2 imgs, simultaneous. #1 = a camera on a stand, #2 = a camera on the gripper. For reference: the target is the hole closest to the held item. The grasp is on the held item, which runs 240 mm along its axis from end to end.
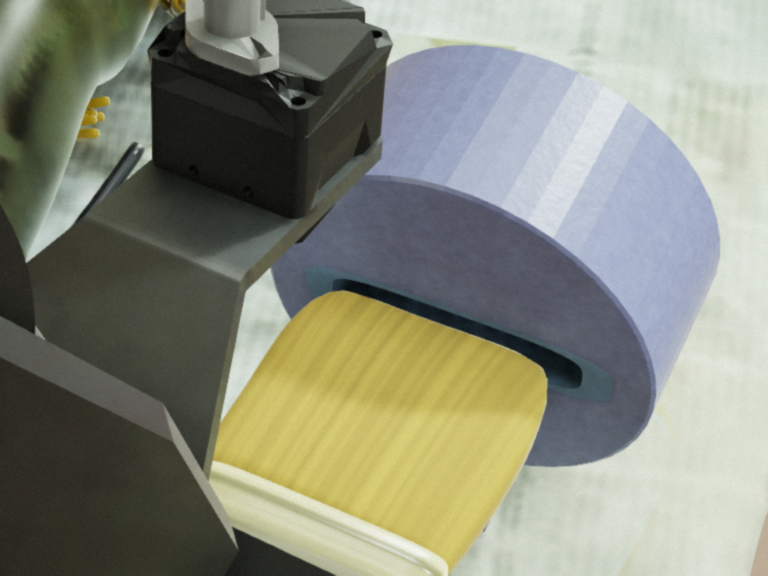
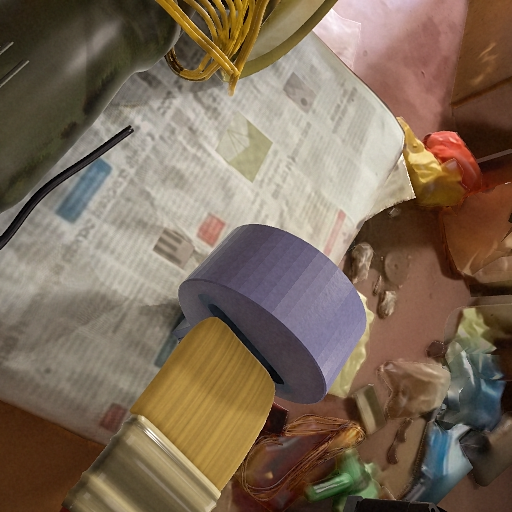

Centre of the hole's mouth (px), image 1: (454, 332)
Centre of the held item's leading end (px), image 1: (444, 327)
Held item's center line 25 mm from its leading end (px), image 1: (394, 402)
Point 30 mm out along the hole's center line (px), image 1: (396, 435)
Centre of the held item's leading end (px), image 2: (247, 348)
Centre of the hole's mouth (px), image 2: (246, 345)
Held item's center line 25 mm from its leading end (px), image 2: (220, 388)
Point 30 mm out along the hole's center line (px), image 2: (210, 391)
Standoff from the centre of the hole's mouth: 3.2 mm
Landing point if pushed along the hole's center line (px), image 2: (251, 344)
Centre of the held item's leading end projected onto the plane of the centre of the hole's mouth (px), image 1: (450, 316)

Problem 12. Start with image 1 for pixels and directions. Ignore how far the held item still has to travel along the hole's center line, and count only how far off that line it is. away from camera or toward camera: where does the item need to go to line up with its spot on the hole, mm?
away from camera, 4.8 mm

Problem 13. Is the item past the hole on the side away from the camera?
No

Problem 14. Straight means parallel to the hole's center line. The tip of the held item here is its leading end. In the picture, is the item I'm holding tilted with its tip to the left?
No

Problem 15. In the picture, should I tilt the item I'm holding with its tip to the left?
Yes

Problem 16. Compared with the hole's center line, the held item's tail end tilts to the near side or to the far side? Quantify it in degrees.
Near side, 7 degrees

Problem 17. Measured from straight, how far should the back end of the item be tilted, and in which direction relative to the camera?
7°, away from the camera

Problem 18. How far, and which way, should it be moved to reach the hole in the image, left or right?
2.6 mm right

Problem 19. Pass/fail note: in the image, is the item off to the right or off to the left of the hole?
Off to the left

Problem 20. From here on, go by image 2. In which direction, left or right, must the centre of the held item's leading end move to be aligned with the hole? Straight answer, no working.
Left

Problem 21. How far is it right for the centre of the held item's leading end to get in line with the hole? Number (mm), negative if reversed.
-1.4

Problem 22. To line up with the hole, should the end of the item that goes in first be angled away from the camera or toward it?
toward

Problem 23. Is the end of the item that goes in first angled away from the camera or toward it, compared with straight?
away
